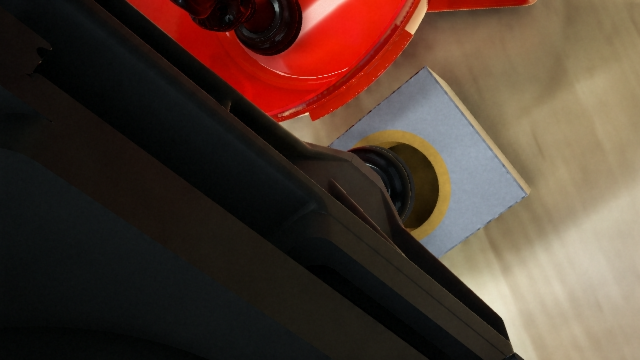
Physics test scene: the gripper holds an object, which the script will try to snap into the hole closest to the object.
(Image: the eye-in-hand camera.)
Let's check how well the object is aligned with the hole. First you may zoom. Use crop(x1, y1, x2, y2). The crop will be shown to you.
crop(270, 100, 470, 300)
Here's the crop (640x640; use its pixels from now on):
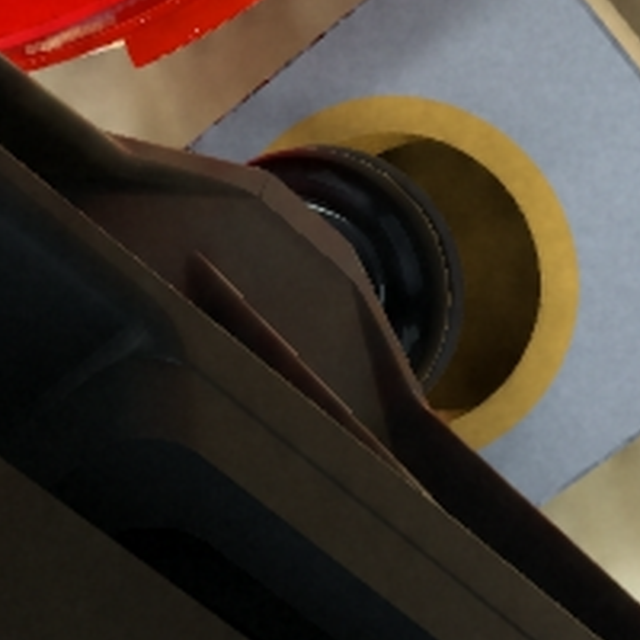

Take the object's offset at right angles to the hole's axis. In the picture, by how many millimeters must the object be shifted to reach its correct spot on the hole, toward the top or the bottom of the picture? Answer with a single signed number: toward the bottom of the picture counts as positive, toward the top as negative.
-0.9 mm

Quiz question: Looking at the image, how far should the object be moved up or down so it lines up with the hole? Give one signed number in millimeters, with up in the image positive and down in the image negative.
+0.9 mm

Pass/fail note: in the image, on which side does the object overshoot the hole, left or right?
Left
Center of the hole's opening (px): (389, 282)
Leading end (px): (322, 291)
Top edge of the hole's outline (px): (389, 132)
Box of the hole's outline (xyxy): [245, 132, 540, 432]
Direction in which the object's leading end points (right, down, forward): [0.39, -0.05, 0.92]

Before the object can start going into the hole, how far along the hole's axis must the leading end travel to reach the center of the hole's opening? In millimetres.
Hard to tell when looking along the axis: probably 0 to 11 mm. A look from the side would settle it.
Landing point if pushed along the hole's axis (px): (328, 290)
